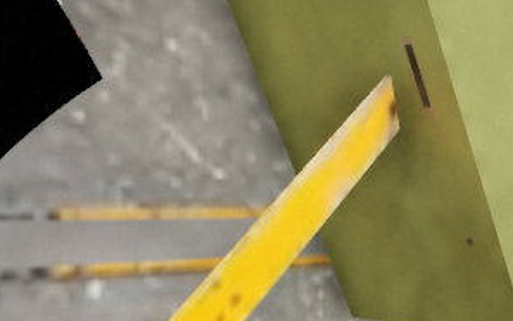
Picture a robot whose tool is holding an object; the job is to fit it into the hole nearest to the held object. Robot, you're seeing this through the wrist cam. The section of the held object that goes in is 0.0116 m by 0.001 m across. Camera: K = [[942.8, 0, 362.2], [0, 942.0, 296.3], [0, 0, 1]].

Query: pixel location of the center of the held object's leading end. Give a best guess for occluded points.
(393, 102)
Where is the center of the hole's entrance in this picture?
(417, 76)
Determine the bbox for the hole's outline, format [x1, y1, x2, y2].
[404, 44, 430, 107]
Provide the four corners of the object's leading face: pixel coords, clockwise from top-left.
(386, 74), (391, 74), (400, 128), (395, 128)
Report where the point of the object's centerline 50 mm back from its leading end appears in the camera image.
(257, 265)
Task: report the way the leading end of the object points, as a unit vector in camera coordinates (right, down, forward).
[0.43, -0.63, 0.64]
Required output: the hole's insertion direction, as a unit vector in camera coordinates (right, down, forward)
[0.61, -0.54, 0.58]
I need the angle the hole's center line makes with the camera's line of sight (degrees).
44.1°
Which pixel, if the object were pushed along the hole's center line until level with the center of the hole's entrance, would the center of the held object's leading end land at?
(402, 95)
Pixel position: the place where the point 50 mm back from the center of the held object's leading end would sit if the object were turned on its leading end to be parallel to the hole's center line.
(203, 238)
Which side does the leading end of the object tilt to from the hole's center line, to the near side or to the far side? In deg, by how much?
Far side, 7.6°
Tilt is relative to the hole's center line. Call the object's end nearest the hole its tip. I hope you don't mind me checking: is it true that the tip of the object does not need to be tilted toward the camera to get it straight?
No
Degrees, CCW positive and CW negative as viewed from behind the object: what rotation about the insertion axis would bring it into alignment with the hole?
13.7°
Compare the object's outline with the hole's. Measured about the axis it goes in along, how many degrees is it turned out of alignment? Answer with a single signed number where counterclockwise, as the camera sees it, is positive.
-13.7 degrees
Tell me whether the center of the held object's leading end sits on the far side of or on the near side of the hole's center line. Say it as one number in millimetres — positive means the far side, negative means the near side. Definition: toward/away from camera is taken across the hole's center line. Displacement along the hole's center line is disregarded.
5.9
